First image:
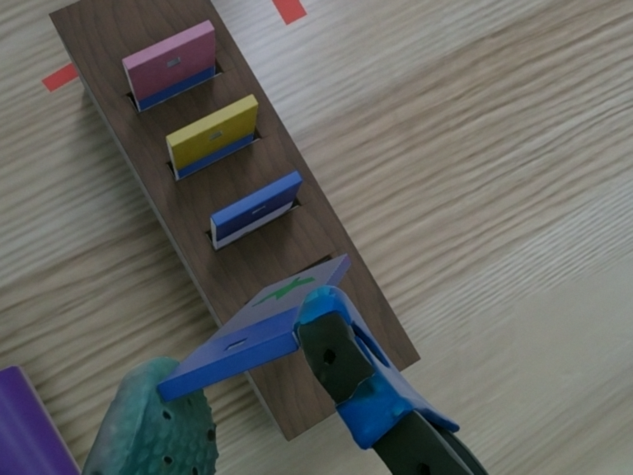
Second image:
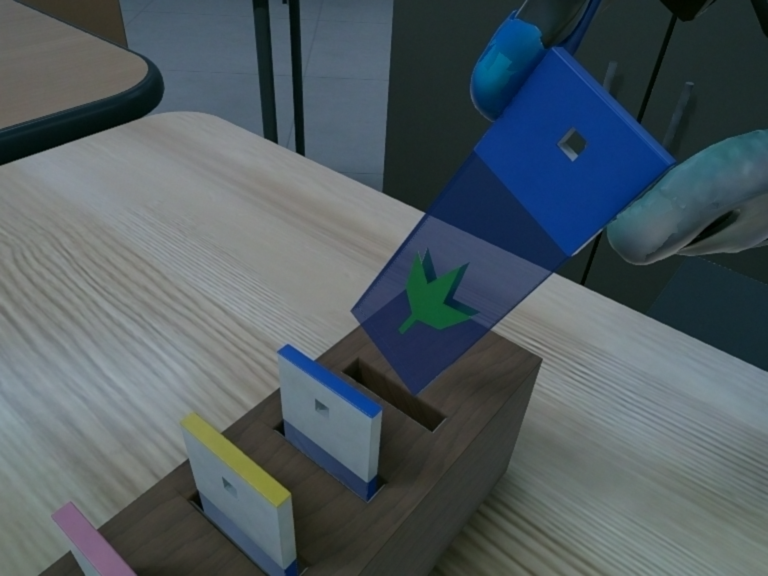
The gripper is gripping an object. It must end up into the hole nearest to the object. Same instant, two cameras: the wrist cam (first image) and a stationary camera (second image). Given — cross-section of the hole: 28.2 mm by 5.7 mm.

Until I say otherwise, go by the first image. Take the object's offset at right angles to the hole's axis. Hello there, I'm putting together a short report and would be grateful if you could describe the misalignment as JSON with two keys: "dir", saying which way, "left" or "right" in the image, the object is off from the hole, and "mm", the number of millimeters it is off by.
{"dir": "right", "mm": 2.6}
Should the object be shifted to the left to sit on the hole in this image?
Yes
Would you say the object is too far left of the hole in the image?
No
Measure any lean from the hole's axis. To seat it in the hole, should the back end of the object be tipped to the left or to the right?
right
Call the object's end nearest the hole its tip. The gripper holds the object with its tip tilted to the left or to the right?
The tip is tilted to the right.
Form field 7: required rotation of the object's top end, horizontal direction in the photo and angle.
Right, 17°
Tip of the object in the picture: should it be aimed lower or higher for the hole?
lower
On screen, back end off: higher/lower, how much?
Lower, 19°
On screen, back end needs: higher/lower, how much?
Higher, 19°
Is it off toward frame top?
Yes
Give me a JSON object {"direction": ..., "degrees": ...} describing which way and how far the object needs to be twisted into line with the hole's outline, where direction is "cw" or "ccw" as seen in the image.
{"direction": "ccw", "degrees": 6}
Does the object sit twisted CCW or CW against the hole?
It sits twisted 6° CW.
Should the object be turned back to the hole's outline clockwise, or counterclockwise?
counterclockwise
